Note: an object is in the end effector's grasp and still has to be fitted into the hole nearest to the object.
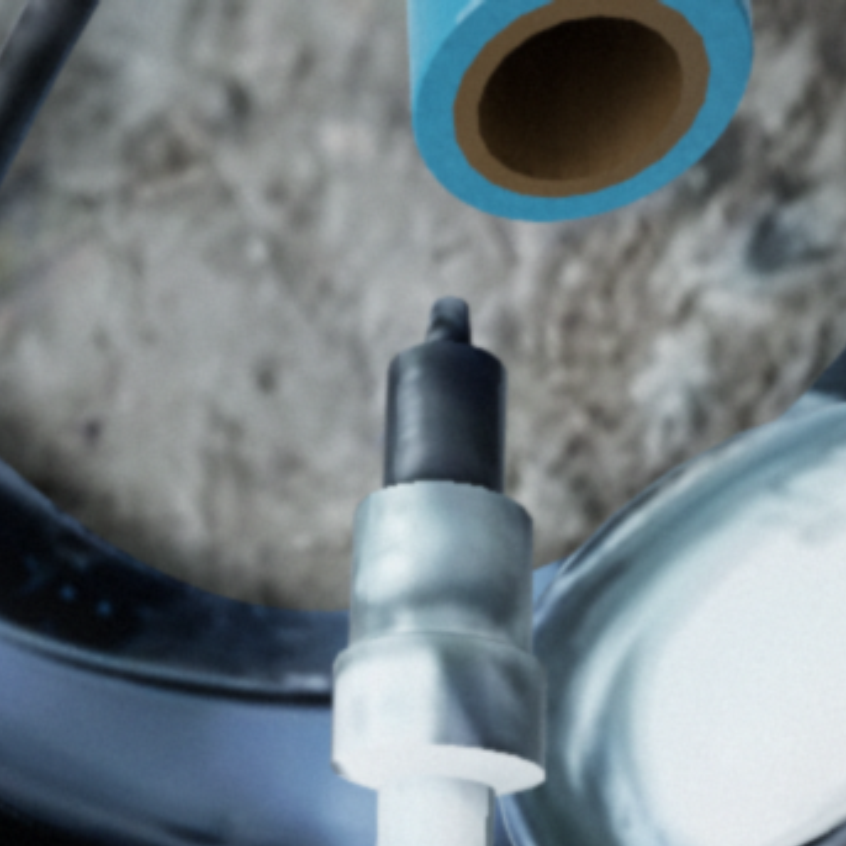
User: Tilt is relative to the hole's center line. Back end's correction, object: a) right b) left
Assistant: a
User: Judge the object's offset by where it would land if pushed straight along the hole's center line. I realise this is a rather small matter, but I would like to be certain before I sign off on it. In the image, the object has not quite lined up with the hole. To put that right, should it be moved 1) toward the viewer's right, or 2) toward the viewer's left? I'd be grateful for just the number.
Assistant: 1
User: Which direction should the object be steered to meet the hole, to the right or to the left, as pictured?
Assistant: It should be steered to the right.
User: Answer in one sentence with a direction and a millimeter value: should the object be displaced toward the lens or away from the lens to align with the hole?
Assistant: It should be displaced 9.1 mm away from the lens.
